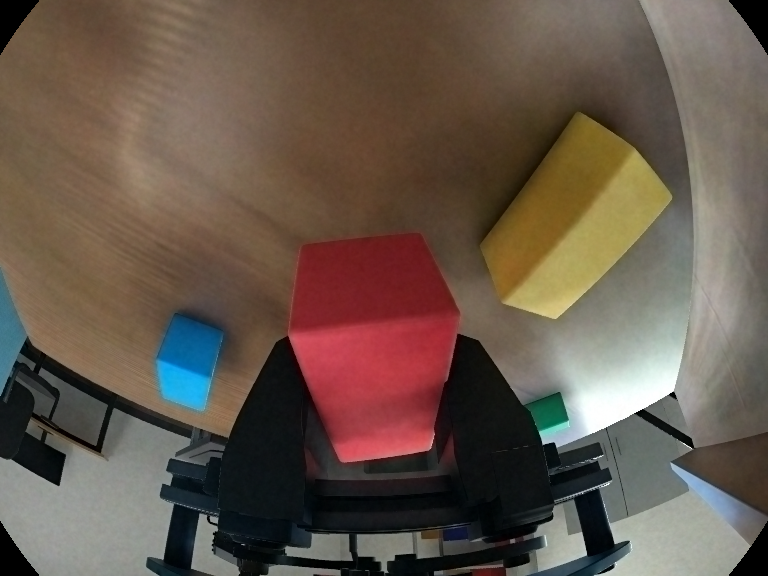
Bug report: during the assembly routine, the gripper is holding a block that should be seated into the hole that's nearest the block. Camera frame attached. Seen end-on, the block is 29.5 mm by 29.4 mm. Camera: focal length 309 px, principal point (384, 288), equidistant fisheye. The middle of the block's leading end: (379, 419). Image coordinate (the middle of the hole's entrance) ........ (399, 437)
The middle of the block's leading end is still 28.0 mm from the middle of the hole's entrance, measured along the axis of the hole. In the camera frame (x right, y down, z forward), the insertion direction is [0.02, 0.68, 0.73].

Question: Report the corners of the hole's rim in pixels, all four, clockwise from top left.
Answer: (363, 406), (431, 403), (438, 469), (363, 473)

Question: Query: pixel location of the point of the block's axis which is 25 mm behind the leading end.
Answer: (376, 378)

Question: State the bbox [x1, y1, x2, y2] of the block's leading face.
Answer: [334, 378, 431, 464]

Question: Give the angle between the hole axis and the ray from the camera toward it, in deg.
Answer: 15

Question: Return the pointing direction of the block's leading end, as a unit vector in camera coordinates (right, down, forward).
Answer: [0.03, 0.78, 0.63]

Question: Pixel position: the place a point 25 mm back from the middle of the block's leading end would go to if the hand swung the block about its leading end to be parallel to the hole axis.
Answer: (377, 390)

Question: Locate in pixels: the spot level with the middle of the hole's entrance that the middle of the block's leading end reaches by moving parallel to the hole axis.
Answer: (381, 439)

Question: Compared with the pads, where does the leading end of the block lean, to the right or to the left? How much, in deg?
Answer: 0 degrees

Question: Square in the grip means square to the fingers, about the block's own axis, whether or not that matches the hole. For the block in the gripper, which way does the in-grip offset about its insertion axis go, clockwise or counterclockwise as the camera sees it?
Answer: counterclockwise

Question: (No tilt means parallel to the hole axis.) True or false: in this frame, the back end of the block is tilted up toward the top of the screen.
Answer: True

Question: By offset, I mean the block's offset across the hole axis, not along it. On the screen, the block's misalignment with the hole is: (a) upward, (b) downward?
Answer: (b) downward

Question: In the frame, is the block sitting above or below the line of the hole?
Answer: Below

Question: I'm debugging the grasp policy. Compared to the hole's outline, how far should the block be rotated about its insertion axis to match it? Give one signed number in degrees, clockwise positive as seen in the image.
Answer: 6°

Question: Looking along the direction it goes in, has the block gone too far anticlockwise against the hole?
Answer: Yes

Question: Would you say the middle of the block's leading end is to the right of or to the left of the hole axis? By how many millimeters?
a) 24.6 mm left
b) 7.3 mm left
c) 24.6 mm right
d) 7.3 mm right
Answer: b

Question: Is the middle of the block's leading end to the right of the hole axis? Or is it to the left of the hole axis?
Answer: Left
